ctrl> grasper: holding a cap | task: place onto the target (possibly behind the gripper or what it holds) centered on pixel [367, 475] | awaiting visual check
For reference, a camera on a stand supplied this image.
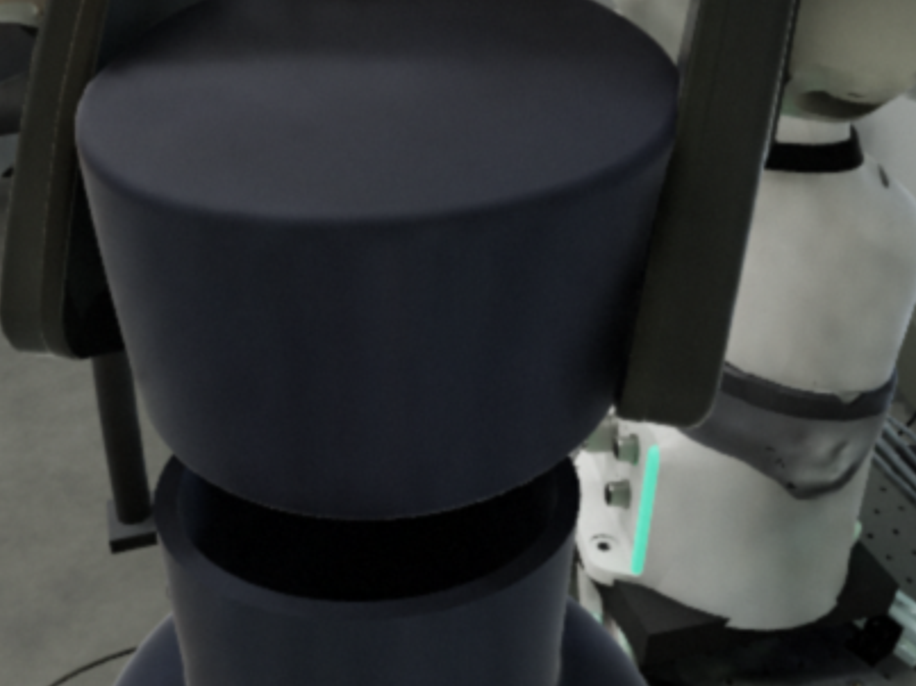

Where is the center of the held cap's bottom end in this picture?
x=382, y=331
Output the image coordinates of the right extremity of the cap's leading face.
x=624, y=328
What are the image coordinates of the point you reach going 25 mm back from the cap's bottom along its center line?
x=382, y=71
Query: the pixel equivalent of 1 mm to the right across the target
11.7
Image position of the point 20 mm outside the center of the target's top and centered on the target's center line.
x=369, y=252
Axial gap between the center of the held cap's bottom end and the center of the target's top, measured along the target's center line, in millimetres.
9 mm
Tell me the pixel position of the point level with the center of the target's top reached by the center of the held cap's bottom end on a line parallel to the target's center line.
x=380, y=424
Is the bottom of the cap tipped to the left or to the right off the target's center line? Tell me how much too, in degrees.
Right, 2°
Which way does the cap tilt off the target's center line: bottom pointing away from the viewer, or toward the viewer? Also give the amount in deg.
Away, 16°
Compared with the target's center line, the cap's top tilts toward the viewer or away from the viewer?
Toward
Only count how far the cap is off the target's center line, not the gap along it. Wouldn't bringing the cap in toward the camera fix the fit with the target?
Yes
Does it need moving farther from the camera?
No.
